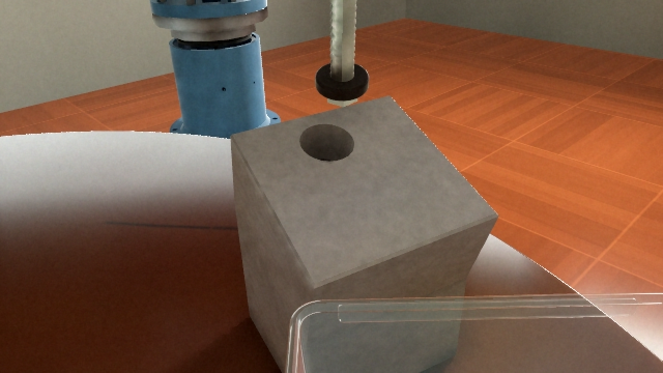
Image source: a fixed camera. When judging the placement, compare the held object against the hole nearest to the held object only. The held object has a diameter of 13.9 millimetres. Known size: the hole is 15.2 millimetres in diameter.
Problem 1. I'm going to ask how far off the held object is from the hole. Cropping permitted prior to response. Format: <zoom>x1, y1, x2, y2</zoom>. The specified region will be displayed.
<zoom>230, 0, 500, 270</zoom>
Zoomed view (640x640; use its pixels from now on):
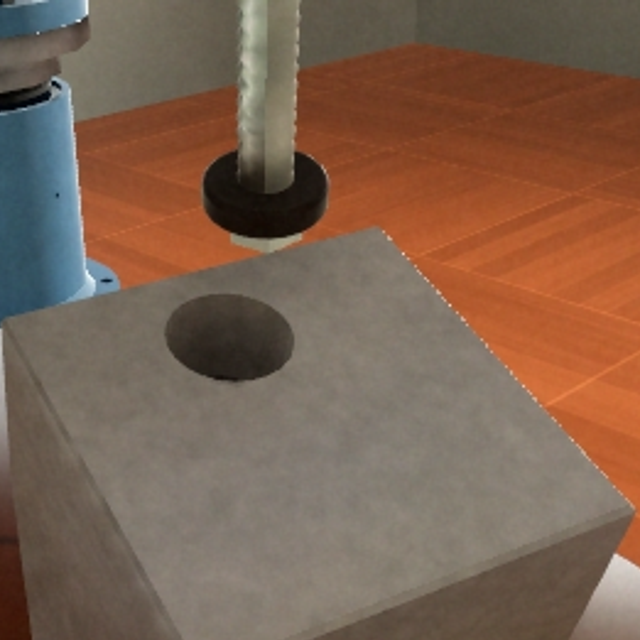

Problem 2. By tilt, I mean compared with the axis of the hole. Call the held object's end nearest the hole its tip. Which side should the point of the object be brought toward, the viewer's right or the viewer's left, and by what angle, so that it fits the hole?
The viewer's left, 6°

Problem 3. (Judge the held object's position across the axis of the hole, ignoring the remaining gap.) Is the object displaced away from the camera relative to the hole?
Yes

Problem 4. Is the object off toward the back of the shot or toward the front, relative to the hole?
Toward the back
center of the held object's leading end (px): [264, 230]
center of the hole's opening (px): [229, 336]
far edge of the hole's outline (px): [235, 294]
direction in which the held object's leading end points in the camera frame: [0.00, 0.70, 0.72]

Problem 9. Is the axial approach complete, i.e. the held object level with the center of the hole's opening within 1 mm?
no
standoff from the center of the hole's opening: 11.5 mm
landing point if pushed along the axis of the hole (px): [253, 307]
